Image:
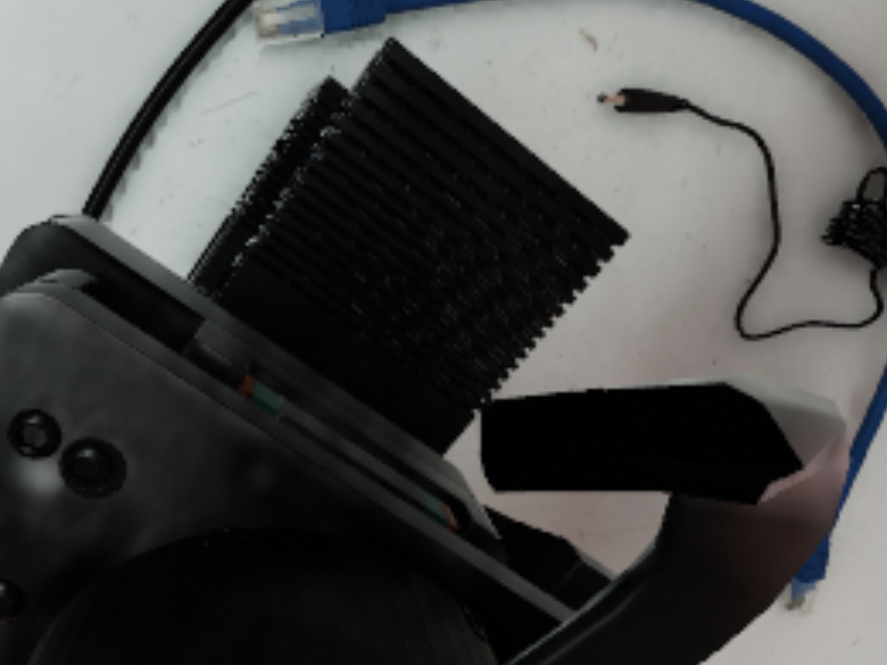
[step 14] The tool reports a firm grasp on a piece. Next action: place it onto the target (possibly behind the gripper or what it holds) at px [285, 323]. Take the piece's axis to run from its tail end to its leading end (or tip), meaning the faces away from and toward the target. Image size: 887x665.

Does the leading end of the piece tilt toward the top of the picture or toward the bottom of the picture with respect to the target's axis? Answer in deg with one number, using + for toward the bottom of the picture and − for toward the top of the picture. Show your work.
Leading end at [313, 368]
10 mm back along its center line: [314, 380]
If it were straight, that would be at [321, 379]
The difference has a component of 1.0 px toward the bottom of the picture
At about 3.77 px/mm, that's 1.0 / 3.77 = 0.3 mm
Its tail end leans asin(0.3 / 10) = 2° that way, so its leading end points toward the top of the picture
So: -2

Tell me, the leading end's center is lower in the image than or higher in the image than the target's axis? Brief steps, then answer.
Leading end at [313, 368], target at [285, 323]
Gap along the axis ≈ 44.0 mm
Pushed straight on, it lands at [285, 334]
Its miss has a component of 11.7 px toward the bottom of the picture
Scale that way ≈ 2.95 px/mm
Offset = 11.7 / 2.95 = 4.0 mm
So: lower

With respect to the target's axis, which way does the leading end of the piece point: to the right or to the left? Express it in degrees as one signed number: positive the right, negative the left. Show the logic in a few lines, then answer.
Leading end at [313, 368]
10 mm back along its center line: [314, 380]
If it were straight, that would be at [321, 379]
The difference has a component of 6.4 px to the left
At about 3.84 px/mm, that's 6.4 / 3.84 = 1.7 mm
Its tail end leans asin(1.7 / 10) = 10° that way, so its leading end points to the right
So: +10

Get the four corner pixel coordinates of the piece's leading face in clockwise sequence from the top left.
[372, 56], [580, 225], [267, 608], [74, 497]

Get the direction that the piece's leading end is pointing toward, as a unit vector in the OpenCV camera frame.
[-0.02, -0.31, 0.95]
